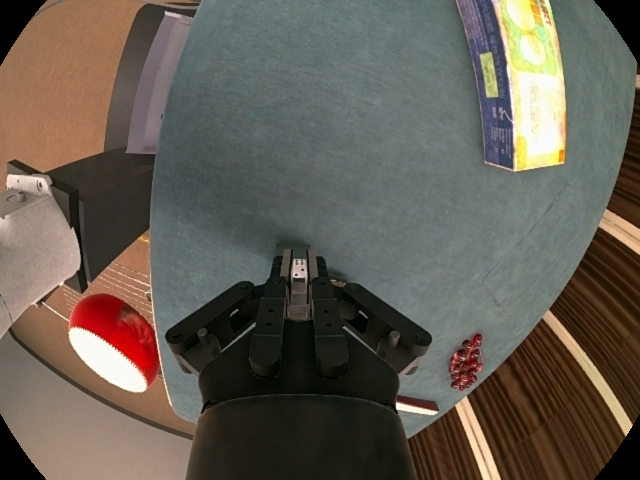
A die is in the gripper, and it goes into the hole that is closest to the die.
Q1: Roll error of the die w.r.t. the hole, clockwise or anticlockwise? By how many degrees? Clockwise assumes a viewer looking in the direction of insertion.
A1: Anticlockwise, 1.7 degrees
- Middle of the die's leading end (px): (299, 274)
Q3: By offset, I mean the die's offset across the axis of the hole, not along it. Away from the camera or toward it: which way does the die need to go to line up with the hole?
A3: toward
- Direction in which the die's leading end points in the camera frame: [-0.06, 0.90, 0.44]
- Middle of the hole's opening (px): (298, 287)
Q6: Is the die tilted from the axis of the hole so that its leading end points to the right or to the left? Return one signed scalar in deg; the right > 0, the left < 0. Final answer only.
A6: 0.6
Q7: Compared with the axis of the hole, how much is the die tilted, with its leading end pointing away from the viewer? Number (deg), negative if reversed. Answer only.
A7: -0.6
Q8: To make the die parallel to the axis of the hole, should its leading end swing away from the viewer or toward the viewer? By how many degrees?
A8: Away, 0.6 degrees
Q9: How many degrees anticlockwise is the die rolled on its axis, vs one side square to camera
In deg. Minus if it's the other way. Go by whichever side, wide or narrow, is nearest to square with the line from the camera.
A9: 1.1
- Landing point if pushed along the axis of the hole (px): (298, 286)
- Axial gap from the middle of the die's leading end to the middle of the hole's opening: 11.1 mm
